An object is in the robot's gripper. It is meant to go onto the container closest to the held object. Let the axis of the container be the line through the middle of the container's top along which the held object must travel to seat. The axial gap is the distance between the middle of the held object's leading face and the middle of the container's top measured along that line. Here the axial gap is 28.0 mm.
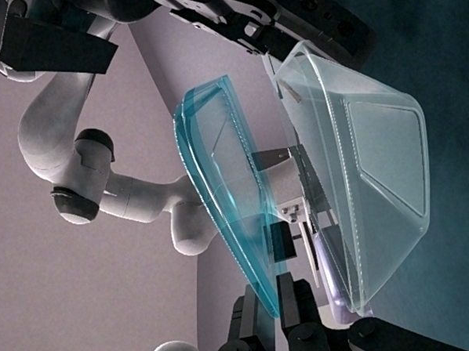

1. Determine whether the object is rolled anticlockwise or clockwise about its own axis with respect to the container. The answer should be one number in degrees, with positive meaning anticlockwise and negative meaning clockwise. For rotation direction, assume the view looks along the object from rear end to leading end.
-8

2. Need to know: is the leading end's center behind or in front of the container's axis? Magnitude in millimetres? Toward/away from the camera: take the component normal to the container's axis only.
Can't tell exactly from this view: somewhere between 3.0 mm in front and 20.0 mm behind. A closer look or another angle would help.

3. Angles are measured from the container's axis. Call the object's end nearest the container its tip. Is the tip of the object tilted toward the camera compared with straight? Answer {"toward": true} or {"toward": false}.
{"toward": true}

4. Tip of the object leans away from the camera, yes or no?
No

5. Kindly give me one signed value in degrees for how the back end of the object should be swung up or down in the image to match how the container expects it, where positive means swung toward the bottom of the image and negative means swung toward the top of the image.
-2°

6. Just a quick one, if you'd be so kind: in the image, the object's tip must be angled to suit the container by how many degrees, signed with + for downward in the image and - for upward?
+2°

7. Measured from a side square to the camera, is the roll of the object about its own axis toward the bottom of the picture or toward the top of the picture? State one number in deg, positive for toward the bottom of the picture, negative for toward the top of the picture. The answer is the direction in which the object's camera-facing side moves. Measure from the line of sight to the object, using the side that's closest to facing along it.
24
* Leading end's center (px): (255, 176)
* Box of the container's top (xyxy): [270, 41, 355, 329]
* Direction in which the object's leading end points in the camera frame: [0.95, -0.31, -0.10]
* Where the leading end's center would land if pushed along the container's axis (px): (301, 162)
